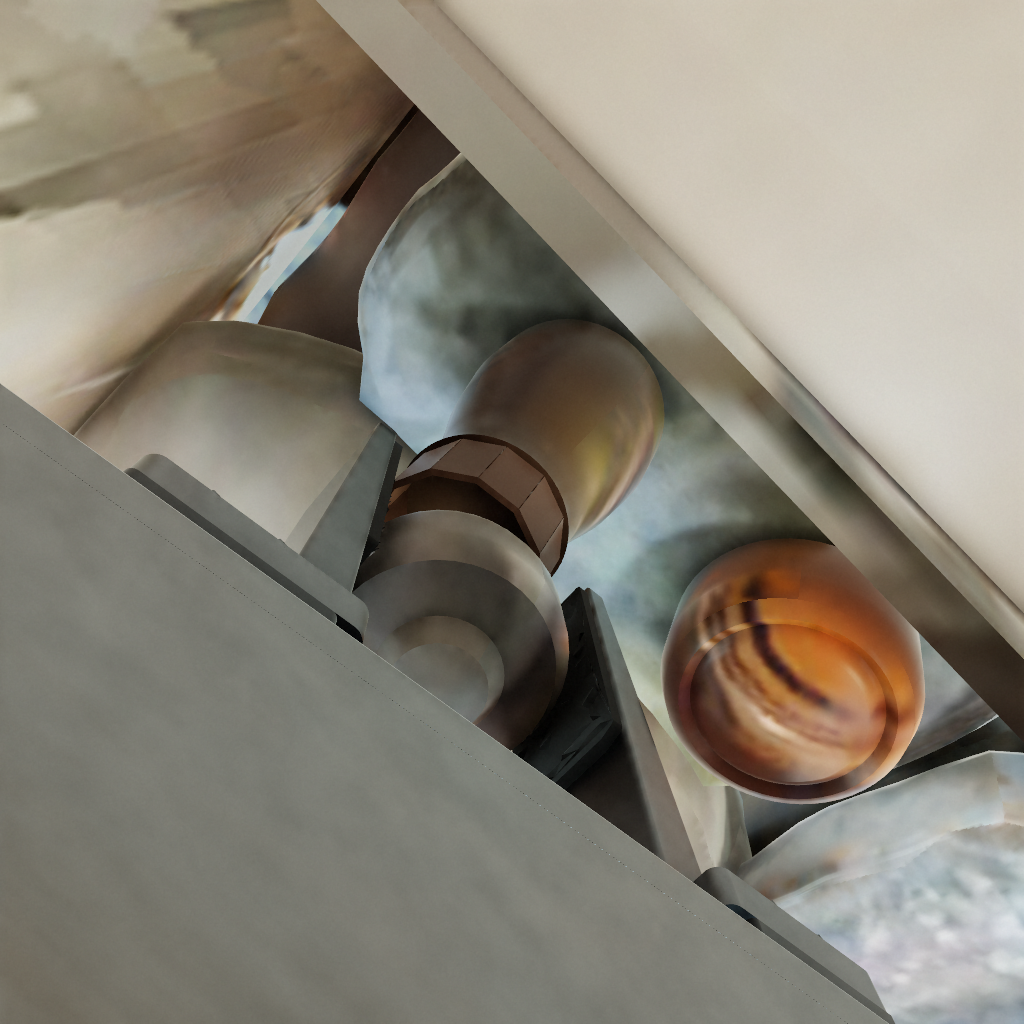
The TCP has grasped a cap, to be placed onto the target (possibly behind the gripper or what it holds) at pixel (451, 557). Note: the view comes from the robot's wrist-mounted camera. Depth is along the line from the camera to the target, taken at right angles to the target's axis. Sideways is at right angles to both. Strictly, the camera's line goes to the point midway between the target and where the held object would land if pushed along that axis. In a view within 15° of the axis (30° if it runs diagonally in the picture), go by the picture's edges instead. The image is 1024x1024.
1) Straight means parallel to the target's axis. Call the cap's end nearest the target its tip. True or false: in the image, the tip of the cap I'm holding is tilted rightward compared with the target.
False

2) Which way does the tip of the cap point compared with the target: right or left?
Left

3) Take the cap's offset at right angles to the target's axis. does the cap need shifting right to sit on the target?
no

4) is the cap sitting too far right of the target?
yes

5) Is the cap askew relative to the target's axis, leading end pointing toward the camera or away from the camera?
away

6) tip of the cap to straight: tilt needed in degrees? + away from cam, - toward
-17°
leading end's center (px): (440, 618)
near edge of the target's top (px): (501, 492)
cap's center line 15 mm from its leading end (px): (438, 656)
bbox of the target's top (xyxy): [366, 470, 539, 638]
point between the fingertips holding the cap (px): (457, 558)
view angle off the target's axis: 34°
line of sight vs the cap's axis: 24°
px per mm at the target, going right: 5.1
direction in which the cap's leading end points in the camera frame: [-0.05, -0.31, 0.95]
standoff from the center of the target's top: 20.2 mm
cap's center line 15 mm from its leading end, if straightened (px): (406, 663)
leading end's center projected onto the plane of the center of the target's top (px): (478, 568)
